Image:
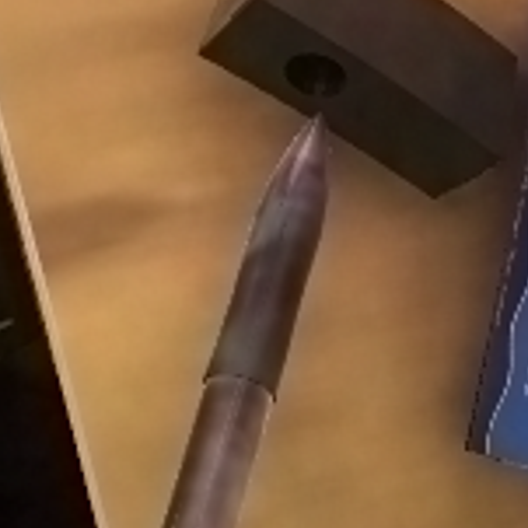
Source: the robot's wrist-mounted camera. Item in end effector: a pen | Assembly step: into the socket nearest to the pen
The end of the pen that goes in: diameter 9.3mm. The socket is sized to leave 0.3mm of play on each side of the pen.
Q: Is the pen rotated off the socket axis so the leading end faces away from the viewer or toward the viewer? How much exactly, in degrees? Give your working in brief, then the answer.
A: If it were straight, the pen would be seen about 46° from end-on
It's seen about 50° from end-on
Its rear end leans 50 - 46 = 4° away from the viewer, so its leading end points toward the viewer
So: 4° toward

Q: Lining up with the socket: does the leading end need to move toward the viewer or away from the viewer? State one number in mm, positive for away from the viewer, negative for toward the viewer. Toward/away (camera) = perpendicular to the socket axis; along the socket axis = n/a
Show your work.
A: Leading end at (320, 115), socket at (315, 75)
Gap along the axis ≈ 8.7 mm
Pushed straight in, it lands at (329, 80)
Its miss has a component of 0.7 px away from the viewer
Scale that way ≈ 4.27 px/mm
Offset = 0.7 / 4.27 = 0.2 mm
So: -0.2
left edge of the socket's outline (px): (284, 67)
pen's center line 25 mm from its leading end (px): (283, 239)
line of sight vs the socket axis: 44°
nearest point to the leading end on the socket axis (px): (306, 111)
